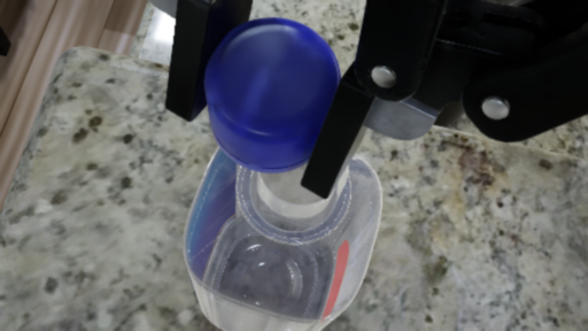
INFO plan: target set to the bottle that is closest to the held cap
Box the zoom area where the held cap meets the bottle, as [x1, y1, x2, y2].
[120, 0, 410, 290]
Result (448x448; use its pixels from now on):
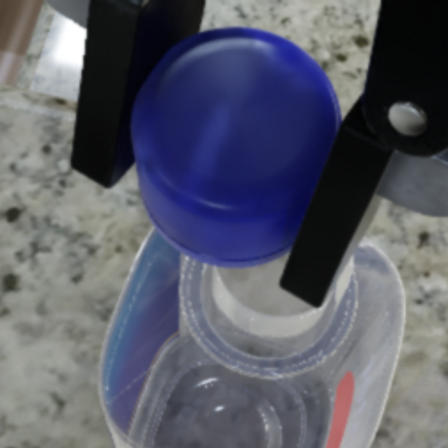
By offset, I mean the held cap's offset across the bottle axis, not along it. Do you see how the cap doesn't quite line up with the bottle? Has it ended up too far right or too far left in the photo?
It's ended up too far left.
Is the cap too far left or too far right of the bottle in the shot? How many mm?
Left, 9.7 mm
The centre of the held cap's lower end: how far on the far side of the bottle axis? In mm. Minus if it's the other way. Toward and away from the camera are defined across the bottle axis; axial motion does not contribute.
7.6
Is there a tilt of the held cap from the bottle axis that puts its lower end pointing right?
yes
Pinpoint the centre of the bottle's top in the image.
(279, 254)
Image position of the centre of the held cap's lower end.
(234, 177)
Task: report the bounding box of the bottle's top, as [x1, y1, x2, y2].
[204, 185, 353, 326]
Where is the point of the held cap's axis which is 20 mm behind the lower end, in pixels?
(237, 124)
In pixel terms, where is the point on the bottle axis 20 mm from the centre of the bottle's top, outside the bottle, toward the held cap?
(292, 207)
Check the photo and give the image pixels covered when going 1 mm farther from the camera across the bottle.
5.6
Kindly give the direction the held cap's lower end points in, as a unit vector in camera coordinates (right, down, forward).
[-0.05, 0.30, 0.95]
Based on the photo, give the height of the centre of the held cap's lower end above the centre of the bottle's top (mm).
10.0 mm
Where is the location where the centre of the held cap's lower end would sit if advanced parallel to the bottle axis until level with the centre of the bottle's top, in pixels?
(231, 202)
